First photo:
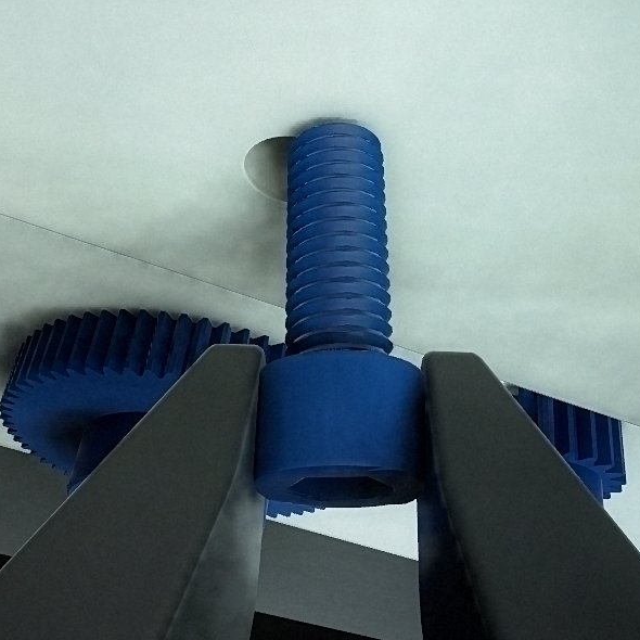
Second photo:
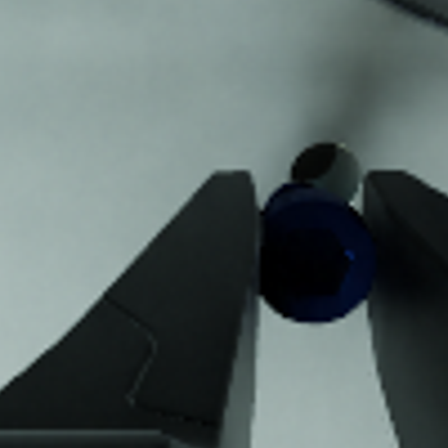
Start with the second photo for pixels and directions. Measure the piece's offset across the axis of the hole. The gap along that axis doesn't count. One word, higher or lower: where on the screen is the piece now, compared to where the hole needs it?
lower

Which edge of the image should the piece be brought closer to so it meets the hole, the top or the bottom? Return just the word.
top

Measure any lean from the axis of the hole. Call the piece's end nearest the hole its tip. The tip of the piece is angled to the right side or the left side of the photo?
It is angled to the right side.

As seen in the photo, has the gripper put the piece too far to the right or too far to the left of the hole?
It has put it too far to the left.

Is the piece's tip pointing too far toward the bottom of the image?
Yes

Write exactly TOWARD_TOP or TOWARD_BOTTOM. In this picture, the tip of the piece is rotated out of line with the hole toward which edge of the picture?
TOWARD_BOTTOM

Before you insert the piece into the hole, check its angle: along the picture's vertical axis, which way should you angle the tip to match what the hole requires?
Up
